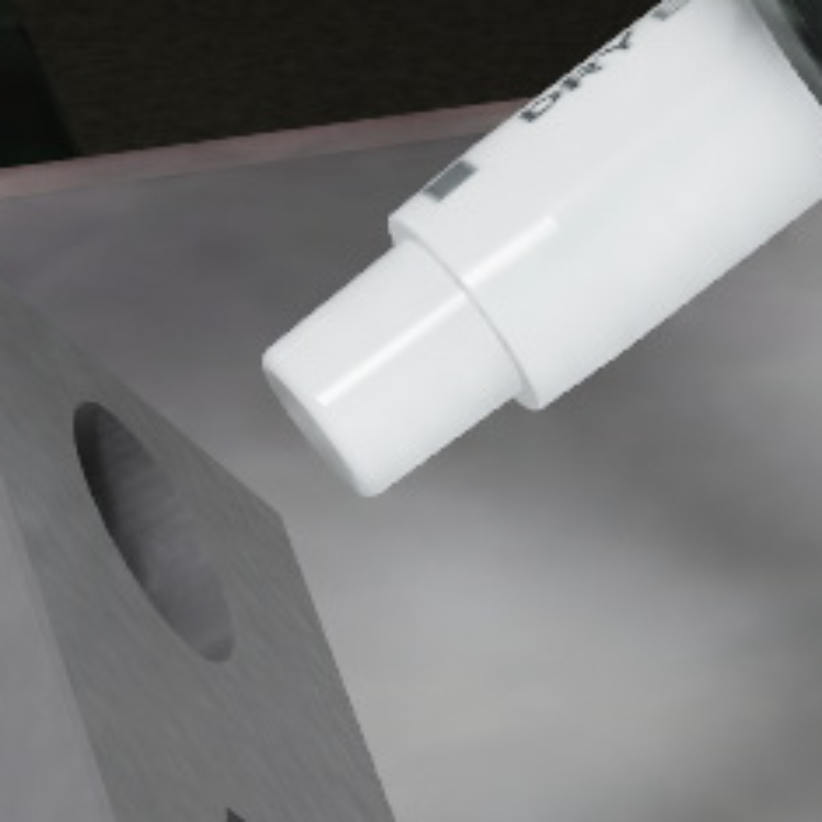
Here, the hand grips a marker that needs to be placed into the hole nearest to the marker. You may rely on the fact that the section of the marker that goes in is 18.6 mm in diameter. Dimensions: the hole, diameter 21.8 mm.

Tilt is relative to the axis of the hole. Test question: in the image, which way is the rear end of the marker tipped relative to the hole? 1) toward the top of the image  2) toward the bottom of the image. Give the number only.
1
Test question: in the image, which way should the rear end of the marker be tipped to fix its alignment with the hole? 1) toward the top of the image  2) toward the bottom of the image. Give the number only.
2
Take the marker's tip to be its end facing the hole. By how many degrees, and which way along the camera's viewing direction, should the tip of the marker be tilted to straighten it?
19° away from the camera
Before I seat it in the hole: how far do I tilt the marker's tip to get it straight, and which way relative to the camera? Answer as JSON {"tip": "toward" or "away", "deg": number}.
{"tip": "away", "deg": 19}
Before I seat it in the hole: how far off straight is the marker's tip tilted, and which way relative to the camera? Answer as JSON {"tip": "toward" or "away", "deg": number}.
{"tip": "toward", "deg": 19}
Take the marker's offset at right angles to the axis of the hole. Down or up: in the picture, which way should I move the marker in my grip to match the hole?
down
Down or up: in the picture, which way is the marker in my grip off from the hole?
up
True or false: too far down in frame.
False
